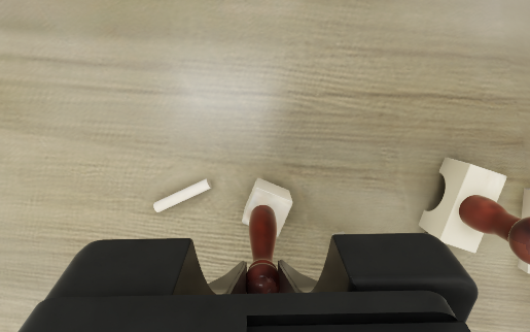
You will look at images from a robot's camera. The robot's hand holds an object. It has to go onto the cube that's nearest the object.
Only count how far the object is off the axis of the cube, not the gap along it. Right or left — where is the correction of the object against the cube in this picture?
Right
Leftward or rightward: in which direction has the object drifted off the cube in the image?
Leftward
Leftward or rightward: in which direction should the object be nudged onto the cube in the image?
Rightward
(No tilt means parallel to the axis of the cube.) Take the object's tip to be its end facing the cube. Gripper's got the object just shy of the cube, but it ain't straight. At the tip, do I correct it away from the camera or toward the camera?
Away
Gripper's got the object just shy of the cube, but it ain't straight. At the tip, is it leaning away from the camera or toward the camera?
Toward
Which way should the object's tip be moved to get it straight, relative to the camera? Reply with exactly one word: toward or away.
away
